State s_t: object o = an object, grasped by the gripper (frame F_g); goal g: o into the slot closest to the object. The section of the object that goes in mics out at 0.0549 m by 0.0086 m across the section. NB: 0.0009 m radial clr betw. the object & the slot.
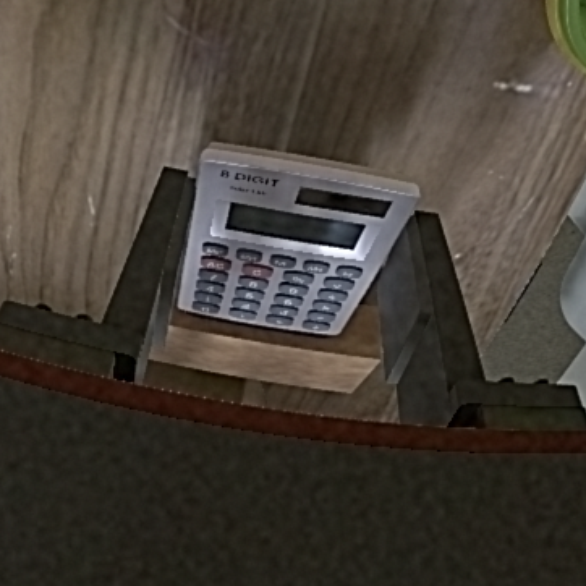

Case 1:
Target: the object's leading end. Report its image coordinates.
(258, 317)

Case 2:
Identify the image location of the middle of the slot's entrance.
(259, 315)

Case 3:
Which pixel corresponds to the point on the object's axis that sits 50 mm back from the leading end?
(286, 243)

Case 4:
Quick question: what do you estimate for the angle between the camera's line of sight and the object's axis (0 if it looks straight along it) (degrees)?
26°

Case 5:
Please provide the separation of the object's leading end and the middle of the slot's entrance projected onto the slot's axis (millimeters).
8.2 mm

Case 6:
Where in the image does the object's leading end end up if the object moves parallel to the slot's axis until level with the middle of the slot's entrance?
(255, 325)

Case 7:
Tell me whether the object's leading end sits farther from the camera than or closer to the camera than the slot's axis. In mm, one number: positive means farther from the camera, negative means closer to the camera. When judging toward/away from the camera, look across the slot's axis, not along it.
-4.2

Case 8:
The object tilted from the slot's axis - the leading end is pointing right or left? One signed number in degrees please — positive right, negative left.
-1

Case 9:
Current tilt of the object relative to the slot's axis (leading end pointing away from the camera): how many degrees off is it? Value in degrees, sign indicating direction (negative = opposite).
-4

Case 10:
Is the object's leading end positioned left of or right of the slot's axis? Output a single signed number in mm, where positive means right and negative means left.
-0.1
